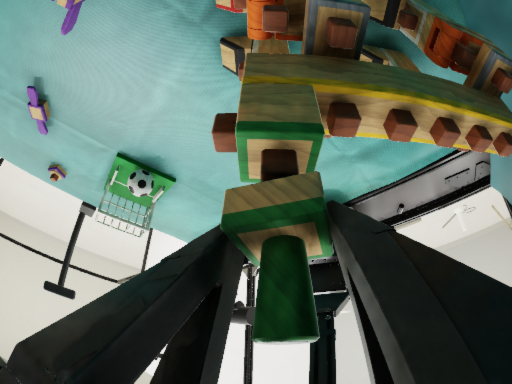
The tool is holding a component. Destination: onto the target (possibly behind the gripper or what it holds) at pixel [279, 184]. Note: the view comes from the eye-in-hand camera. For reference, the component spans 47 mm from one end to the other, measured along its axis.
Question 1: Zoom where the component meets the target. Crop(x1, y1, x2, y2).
crop(160, 100, 380, 320)
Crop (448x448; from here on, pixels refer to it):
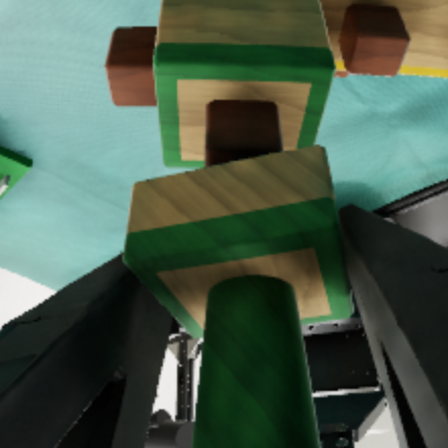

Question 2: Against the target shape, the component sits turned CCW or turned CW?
CCW

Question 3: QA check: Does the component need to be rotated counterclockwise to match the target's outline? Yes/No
No

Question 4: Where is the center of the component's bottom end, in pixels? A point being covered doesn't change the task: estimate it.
[248, 216]

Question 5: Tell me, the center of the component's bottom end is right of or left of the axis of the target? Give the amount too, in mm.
right, 0.8 mm

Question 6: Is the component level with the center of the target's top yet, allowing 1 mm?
no

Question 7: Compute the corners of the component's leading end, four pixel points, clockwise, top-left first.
[129, 178], [323, 138], [344, 245], [193, 270]

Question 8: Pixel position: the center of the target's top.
[242, 172]

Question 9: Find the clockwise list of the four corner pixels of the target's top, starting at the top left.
[206, 150], [282, 151], [273, 192], [206, 191]

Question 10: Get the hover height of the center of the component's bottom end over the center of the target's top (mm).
6.4 mm

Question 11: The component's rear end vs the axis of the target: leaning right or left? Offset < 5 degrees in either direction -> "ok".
ok

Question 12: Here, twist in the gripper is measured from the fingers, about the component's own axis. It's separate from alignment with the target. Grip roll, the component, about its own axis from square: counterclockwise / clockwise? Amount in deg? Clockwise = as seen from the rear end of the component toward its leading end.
counterclockwise, 1 degree

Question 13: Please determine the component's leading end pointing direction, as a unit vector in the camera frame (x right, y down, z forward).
[0.02, -0.78, 0.63]

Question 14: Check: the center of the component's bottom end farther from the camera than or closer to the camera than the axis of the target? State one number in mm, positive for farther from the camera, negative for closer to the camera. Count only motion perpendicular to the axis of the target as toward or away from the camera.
4.3

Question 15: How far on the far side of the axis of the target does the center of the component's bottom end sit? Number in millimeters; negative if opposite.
4.3

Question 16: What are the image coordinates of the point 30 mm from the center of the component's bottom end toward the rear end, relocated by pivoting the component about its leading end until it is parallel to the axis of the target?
[251, 385]

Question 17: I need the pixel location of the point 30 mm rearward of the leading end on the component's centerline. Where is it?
[254, 381]

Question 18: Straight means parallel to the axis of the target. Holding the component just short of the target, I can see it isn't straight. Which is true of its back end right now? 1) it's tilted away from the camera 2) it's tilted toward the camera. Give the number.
2

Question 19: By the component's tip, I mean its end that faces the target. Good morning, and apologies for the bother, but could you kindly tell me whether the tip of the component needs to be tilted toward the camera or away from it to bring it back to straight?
Toward

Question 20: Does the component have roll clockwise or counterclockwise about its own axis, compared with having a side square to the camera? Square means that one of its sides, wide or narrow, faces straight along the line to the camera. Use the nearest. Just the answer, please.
counterclockwise

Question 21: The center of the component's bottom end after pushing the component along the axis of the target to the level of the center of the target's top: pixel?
[247, 185]
